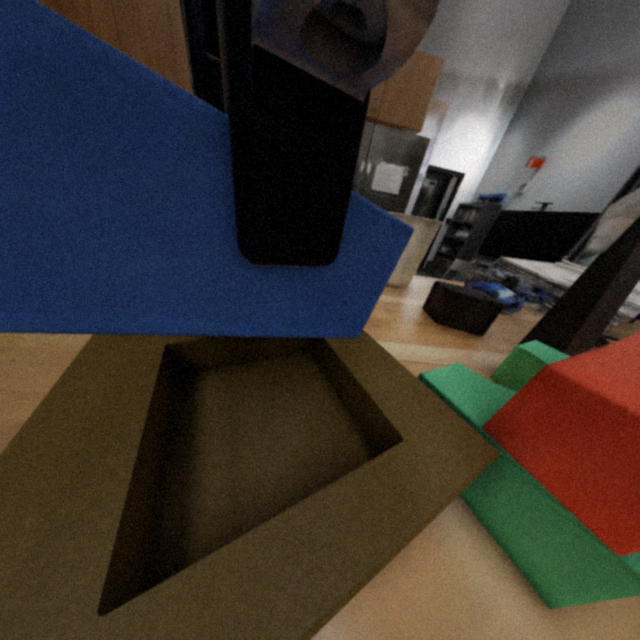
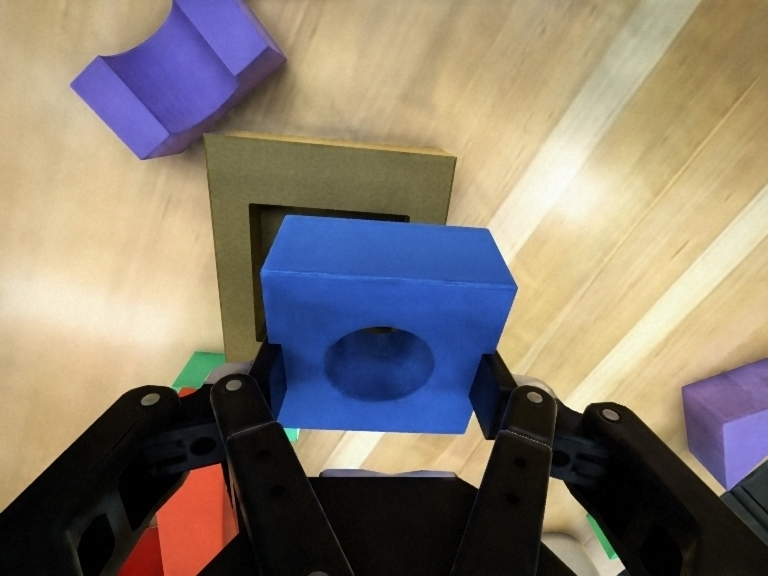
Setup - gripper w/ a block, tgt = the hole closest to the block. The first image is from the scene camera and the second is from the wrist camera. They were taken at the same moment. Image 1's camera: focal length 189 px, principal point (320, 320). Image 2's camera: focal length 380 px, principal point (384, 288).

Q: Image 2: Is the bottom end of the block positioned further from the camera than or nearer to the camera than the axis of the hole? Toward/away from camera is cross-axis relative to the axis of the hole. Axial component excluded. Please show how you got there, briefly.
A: Image 2: leading end at (380, 301), hole at (328, 282)
Image 1: leading end at (232, 281), hole at (268, 385)
Let g be the gap along the axis, d the offset away from image 2's camera, and s the offset to the right in image 2
s ≈ 24.8 mm
In image 2 it looks 2.8 mm out along the axis: 0.42 g + 0.9 d - 0.14 s = 2.8
In image 1 it looks 39.0 mm out along the axis: 0.64 g + 0.19 d + 0.74 s = 39.0
Solving: g = 35.0 mm, d = -9.4 mm
Answer: Nearer

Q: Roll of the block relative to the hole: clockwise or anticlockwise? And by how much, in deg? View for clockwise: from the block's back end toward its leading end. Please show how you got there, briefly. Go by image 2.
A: Across its leading end, its midline runs from (290, 296) to (467, 305)
Matched to the hole, that would run from (290, 295) to (467, 306)
So it's rolled about 1° anticlockwise
Answer: 1 deg anticlockwise

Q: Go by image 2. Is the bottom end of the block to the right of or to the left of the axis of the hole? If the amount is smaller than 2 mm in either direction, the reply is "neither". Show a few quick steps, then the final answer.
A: Leading end at (380, 301), hole at (328, 282)
Gap along the axis ≈ 34.8 mm
Pushed straight in, it lands at (378, 270)
Its miss has a component of 48.9 px to the right
Scale that way ≈ 1.97 px/mm
Offset = 48.9 / 1.97 = 24.8 mm
Answer: Right

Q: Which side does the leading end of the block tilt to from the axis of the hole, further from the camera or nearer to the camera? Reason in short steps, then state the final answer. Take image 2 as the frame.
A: If it were straight, the block would be seen about 27° from end-on
It's seen about 39° from end-on
Its back end leans 39 - 27 = 12° further from the camera, so its leading end points nearer to the camera
Answer: Nearer
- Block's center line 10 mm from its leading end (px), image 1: (236, 256)
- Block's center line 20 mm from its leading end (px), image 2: (381, 333)
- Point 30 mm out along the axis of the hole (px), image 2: (322, 310)
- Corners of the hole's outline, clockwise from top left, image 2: (248, 202), (410, 215), (394, 349), (256, 342)
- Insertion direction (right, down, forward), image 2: [-0.04, -0.42, 0.91]
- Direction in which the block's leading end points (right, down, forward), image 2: [-0.02, -0.60, 0.80]
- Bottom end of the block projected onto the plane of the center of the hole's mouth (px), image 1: (237, 350)

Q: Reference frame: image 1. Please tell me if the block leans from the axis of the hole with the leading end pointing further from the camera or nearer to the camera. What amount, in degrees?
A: 2 deg nearer

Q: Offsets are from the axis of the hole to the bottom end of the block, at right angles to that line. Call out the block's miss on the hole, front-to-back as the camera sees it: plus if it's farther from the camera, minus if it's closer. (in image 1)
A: +23.4 mm
